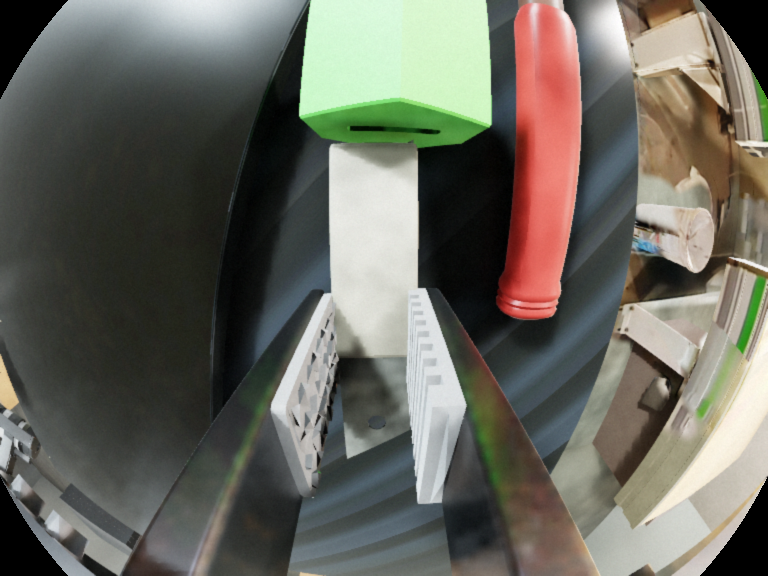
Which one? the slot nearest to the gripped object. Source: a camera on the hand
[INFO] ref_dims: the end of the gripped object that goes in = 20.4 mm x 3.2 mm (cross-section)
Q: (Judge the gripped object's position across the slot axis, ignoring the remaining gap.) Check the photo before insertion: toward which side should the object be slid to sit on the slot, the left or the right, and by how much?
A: The right, 4.3 mm
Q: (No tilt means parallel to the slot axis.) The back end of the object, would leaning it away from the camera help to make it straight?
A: Yes
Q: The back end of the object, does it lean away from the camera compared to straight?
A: No
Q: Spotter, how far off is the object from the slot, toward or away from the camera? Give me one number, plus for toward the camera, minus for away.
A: +6.4 mm
